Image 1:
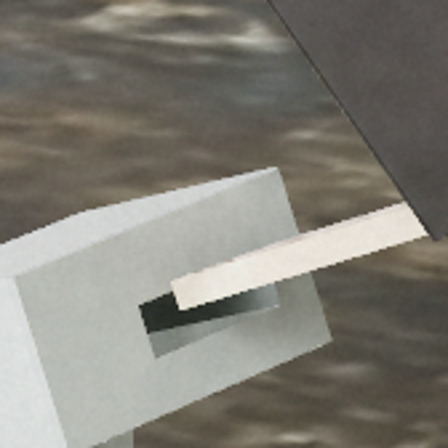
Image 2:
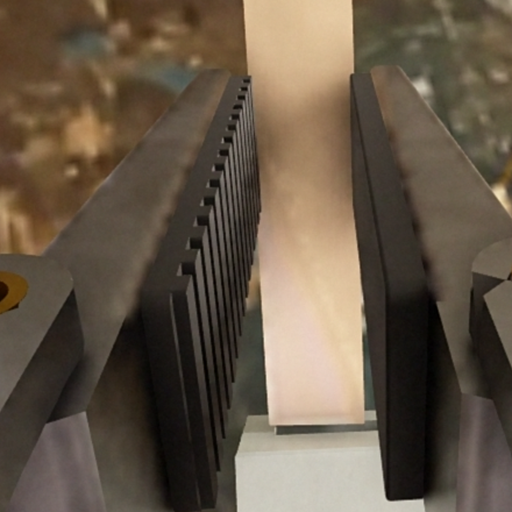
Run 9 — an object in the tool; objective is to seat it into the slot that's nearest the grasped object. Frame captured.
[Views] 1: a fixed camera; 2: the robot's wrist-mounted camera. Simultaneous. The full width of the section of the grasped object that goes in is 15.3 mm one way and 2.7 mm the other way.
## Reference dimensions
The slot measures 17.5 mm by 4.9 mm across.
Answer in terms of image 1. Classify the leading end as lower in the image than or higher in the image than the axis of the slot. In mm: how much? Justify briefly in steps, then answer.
Leading end at (230, 275), slot at (210, 305)
Gap along the axis ≈ 1.7 mm
Pushed straight in, it lands at (216, 278)
Its miss has a component of 24.4 px toward the top of the picture
Scale that way ≈ 11.31 px/mm
Offset = 24.4 / 11.31 = 2.2 mm
Answer: higher, 2.2 mm
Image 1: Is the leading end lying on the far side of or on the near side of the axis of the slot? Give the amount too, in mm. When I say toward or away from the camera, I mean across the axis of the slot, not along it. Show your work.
Image 1: leading end at (230, 275), slot at (210, 305)
Image 2: leading end at (317, 422), slot at (328, 427)
Let g be the gap along the axis, d the offset away from image 1's camera, and s the offset downward in image 1
s ≈ -2.2 mm
In image 1 it looks 2.3 mm out along the axis: 0.74 g + 0.68 d = 2.3
In image 2 it looks -1.8 mm across the axis (right is positive): -0.99 d + 0.13 s = -1.8
Solving: g = 1.7 mm, d = 1.5 mm
Answer: far side, 1.5 mm
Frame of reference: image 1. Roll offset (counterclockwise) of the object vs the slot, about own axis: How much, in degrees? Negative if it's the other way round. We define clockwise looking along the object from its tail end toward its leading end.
-2
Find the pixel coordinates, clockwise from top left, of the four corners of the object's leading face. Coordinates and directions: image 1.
(170, 281), (279, 241), (289, 270), (180, 310)
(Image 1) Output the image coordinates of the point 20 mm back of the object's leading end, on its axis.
(396, 224)
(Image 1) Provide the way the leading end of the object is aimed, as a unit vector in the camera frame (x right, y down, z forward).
[-0.64, 0.19, 0.74]
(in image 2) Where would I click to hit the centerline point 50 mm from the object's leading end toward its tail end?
(305, 107)
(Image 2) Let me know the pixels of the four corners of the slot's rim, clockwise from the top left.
(275, 424), (381, 419), (383, 430), (273, 435)
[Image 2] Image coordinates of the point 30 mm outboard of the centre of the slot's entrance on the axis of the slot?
(324, 245)
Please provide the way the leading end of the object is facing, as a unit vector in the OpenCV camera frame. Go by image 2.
[0.02, 0.98, 0.17]
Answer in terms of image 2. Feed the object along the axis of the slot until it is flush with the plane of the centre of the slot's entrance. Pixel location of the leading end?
(317, 432)
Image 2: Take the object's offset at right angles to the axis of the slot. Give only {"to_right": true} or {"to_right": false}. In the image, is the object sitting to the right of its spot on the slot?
{"to_right": false}
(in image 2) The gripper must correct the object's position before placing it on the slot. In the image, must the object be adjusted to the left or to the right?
To the right
